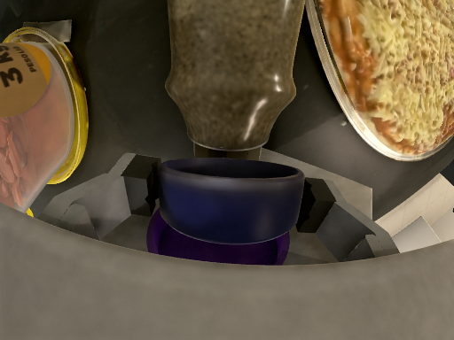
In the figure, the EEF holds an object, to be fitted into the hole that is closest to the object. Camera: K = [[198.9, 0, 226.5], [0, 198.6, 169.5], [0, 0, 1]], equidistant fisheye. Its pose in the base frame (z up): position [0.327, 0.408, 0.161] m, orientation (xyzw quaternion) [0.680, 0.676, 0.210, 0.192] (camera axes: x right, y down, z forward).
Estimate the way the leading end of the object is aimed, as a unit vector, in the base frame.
[0.91, -0.06, 0.41]
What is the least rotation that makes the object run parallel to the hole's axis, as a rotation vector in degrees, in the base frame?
[1, 24, 2]
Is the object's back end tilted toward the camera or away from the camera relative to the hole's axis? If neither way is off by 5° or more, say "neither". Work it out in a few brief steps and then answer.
If it were straight, the object would be seen about 45° from end-on
It's seen about 69° from end-on
Its back end leans 69 - 45 = 24° away from the camera, so its leading end points toward the camera
=> Away
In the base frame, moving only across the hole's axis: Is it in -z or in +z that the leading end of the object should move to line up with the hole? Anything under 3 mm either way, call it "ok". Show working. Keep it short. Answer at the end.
Move right ≈ -4.5 mm, along [0.04, 1.00, 0.04]
Move away from the camera ≈ 0.7 mm, along [0.00, 0.04, -1.00]
z: -4.5 × 0.04 + 0.7 × -1.0 = -0.9 mm
=> ok
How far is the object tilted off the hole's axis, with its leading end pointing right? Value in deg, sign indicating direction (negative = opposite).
-1
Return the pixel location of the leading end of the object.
(229,212)
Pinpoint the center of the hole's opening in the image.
(218,228)
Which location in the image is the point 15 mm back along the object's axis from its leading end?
(231,177)
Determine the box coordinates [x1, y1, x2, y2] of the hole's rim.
[152, 187, 283, 288]
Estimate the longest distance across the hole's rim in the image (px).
131
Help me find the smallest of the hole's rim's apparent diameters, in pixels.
101
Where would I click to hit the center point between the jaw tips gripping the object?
(230,179)
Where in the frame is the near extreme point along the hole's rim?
(214,289)
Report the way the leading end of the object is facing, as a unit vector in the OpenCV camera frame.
[-0.05, 0.99, 0.15]
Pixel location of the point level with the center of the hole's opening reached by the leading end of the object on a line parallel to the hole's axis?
(227,229)
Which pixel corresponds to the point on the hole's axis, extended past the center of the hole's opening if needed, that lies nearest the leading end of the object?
(218,210)
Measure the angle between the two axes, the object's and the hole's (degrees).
24
